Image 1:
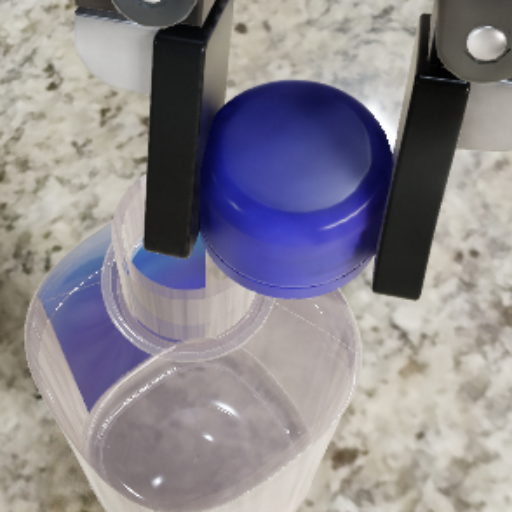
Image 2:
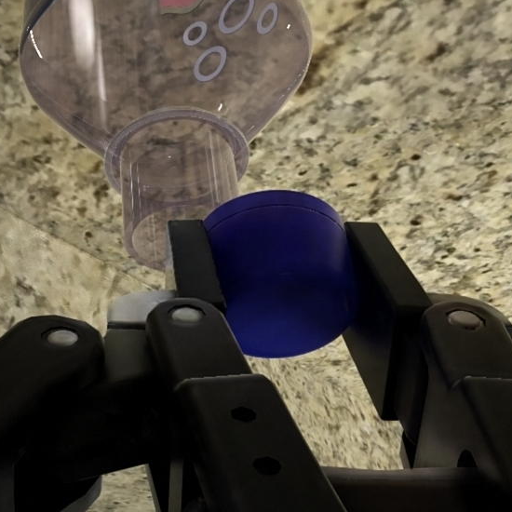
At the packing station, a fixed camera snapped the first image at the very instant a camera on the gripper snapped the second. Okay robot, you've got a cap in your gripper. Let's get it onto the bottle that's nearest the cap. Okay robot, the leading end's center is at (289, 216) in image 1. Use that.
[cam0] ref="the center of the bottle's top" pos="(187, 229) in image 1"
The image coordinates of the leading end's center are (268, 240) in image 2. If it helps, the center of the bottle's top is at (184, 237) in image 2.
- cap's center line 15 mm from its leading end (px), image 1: (294, 166)
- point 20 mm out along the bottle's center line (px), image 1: (184, 172)
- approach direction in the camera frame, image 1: [0.01, 0.45, 0.89]
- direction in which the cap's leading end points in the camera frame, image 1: [0.03, 0.51, 0.86]
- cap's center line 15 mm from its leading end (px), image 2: (277, 301)
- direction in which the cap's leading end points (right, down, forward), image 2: [0.00, -0.72, 0.69]
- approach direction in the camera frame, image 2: [-0.04, -0.77, 0.64]
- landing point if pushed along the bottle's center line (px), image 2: (265, 224)
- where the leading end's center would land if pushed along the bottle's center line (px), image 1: (288, 227)

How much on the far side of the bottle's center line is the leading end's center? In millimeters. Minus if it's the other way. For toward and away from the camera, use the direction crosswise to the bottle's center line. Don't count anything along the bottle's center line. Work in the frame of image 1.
1.4

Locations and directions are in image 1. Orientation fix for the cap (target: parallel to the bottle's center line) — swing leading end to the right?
no

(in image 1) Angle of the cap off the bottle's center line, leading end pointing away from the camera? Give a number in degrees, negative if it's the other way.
-4
